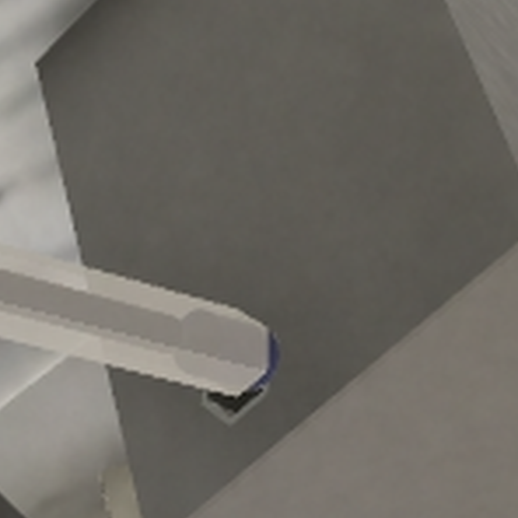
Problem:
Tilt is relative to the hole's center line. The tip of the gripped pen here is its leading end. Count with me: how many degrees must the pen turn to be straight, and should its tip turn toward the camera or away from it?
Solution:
10 degrees, toward the camera.

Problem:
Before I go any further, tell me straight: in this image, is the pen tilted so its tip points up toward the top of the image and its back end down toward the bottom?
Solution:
Yes

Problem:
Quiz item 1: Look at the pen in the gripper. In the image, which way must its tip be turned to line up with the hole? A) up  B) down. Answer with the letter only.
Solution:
B

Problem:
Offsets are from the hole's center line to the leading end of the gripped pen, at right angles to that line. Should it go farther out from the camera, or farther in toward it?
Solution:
Farther out from the camera, 13 mm.

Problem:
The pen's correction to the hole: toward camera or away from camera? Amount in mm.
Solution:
Away from camera, 13 mm.
